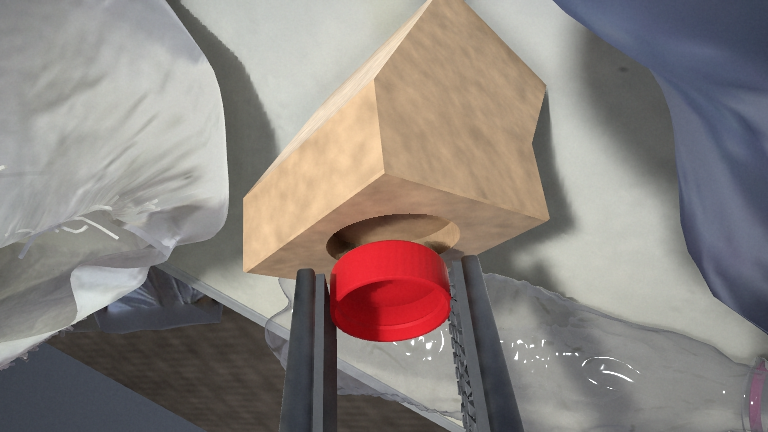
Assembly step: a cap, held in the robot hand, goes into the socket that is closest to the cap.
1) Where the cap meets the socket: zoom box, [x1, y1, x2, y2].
[270, 90, 570, 390]
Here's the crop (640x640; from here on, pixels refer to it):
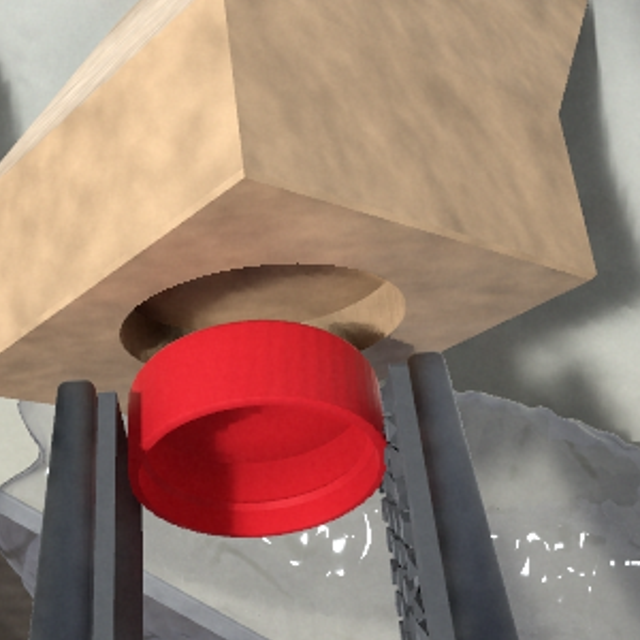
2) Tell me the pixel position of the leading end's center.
(253,393)
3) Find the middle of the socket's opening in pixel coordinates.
(263,326)
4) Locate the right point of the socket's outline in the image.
(406,310)
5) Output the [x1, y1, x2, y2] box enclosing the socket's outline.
[120, 263, 406, 377]
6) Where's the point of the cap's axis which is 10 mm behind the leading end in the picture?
(258,463)
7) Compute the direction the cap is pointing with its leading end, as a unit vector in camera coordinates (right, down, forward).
[-0.06, -0.75, 0.66]
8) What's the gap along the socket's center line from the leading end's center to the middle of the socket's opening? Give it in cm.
0.9 cm
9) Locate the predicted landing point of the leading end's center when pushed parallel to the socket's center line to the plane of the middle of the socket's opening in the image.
(245,326)
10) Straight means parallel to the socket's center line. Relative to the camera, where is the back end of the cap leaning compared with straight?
Toward the camera
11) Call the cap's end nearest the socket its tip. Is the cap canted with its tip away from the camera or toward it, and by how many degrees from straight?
Tip away from the camera, 16°
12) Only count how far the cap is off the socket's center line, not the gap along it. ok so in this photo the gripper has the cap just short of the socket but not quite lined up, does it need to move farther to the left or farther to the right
farther to the right
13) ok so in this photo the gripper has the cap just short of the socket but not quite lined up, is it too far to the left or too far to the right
too far to the left
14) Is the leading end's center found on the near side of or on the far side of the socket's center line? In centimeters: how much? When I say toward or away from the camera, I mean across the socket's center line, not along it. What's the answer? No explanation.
0.1 cm to the near side
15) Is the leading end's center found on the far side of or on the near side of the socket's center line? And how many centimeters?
0.1 cm to the near side
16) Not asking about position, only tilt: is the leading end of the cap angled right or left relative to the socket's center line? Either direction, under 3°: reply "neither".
neither
